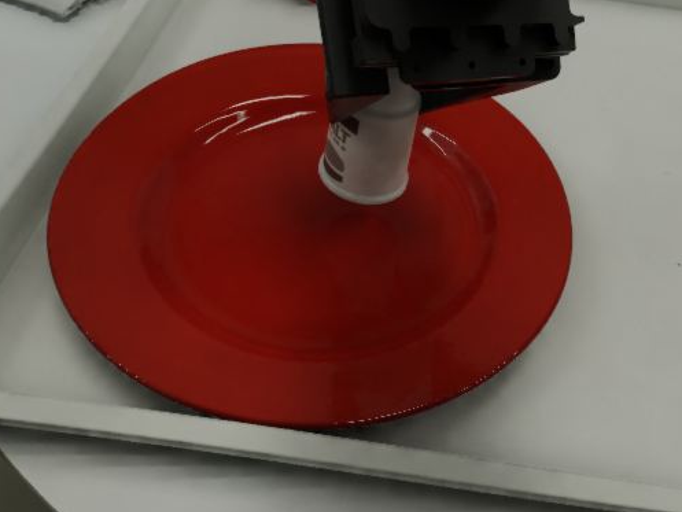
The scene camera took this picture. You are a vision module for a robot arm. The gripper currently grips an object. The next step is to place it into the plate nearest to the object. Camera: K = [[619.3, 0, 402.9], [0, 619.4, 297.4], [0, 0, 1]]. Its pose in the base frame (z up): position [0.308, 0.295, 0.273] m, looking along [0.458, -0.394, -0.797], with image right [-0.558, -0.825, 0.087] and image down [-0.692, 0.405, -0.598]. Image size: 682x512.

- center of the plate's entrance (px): (327, 200)
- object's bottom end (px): (363, 173)
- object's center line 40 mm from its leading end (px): (376, 106)
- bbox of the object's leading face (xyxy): [318, 145, 407, 204]
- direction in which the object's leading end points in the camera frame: [-0.20, 0.62, 0.76]
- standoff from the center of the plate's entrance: 8.8 mm
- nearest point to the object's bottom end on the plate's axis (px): (326, 187)
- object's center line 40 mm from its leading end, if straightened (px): (366, 107)
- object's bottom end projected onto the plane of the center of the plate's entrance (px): (362, 186)

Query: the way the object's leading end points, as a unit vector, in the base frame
[0.03, 0.11, -0.99]

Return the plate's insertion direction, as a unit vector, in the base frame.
[0.00, 0.00, -1.00]

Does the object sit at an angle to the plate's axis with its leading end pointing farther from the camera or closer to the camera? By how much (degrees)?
closer, 2°

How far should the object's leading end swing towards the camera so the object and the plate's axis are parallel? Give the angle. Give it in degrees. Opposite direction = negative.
-2

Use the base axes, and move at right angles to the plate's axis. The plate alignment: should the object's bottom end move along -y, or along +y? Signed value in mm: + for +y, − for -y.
21.3

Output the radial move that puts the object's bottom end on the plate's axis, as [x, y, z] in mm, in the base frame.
[0.0, 21.3, 0.0]

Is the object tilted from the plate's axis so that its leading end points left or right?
left

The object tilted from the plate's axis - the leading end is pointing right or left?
left

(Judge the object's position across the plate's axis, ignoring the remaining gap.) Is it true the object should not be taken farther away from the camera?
Yes

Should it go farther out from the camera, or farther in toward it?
Farther in toward the camera, 11.1 mm.
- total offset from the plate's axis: 21.3 mm
